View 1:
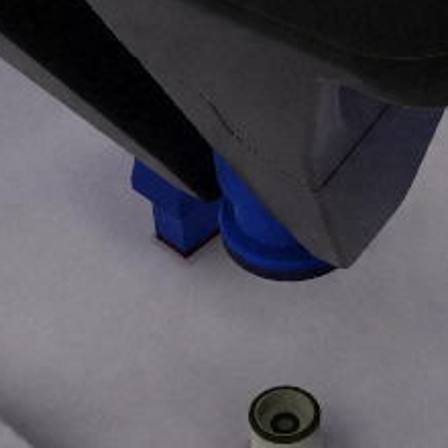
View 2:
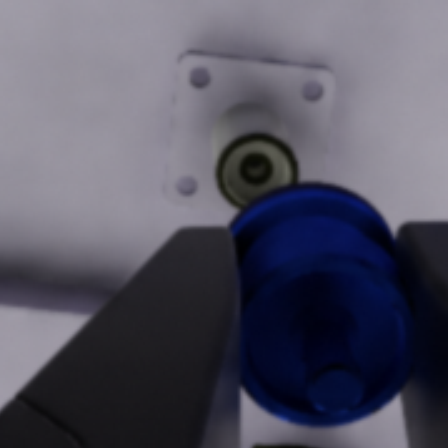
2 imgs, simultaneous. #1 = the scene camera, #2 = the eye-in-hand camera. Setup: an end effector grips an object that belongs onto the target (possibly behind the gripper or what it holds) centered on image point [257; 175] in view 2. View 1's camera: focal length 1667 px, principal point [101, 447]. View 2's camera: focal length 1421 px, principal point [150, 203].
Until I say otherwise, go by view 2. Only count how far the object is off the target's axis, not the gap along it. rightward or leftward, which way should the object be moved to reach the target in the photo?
leftward
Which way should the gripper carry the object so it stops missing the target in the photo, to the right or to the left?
It should carry it to the left.
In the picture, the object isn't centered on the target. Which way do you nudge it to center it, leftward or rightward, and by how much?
Leftward, 2.3 mm
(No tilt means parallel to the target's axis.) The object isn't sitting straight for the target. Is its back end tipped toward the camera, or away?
Away
